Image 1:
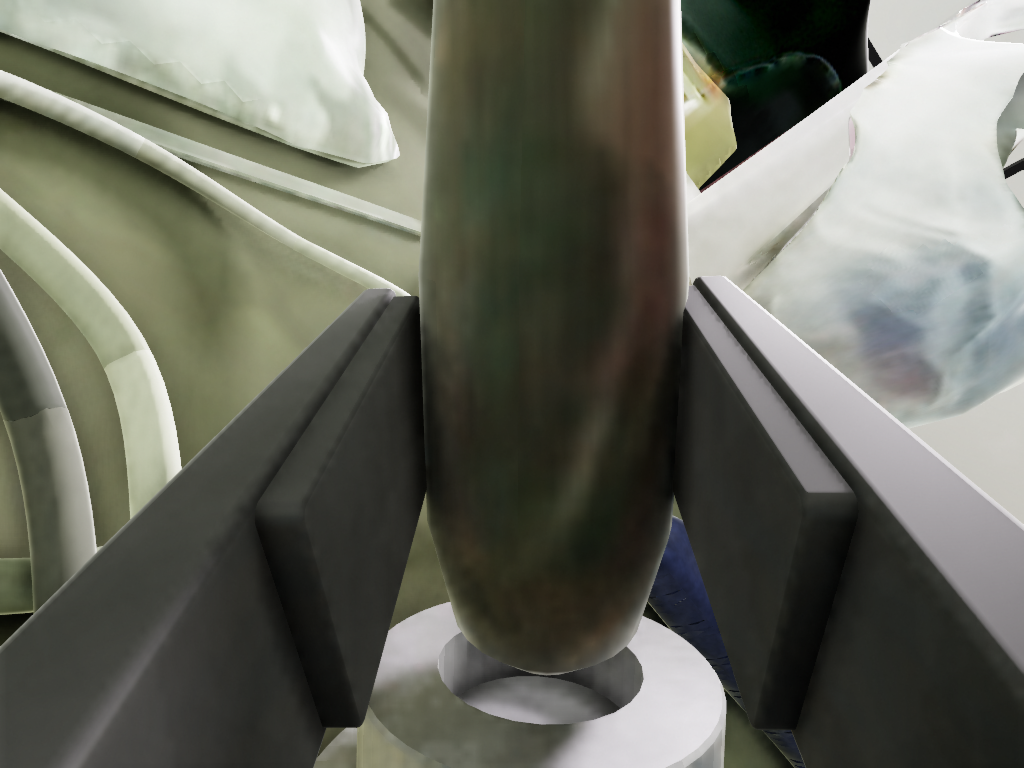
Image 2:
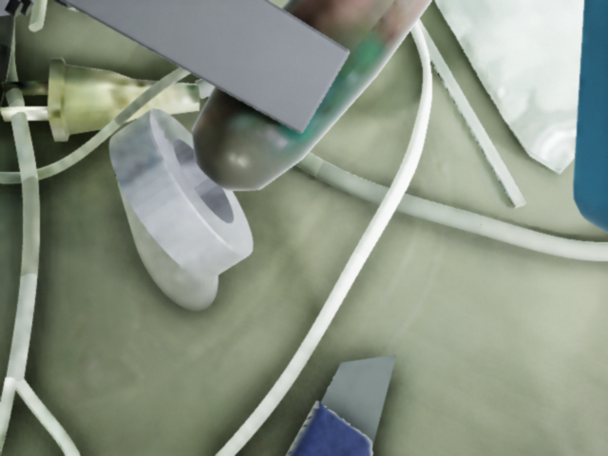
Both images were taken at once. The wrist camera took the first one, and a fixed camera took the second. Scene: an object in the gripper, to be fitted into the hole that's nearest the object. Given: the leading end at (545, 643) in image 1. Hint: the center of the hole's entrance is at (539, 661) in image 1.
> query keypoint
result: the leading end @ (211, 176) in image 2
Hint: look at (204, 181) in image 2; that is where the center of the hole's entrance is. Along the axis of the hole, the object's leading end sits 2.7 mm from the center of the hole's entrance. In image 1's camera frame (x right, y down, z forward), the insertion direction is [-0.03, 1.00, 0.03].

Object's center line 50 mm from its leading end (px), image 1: (551, 297)
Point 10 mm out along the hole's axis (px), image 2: (232, 162)
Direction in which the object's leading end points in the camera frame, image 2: [-0.67, 0.71, 0.22]
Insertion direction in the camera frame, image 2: [-0.84, 0.53, 0.16]
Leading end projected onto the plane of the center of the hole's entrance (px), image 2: (204, 181)
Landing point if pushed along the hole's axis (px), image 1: (544, 661)

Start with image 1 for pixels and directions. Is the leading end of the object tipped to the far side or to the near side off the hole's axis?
Far side

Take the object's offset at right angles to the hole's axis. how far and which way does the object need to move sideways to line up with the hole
0.7 mm left

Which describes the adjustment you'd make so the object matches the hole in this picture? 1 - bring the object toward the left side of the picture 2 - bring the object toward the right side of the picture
1

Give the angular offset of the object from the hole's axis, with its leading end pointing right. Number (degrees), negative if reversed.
1

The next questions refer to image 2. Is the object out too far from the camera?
No

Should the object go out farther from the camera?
Yes
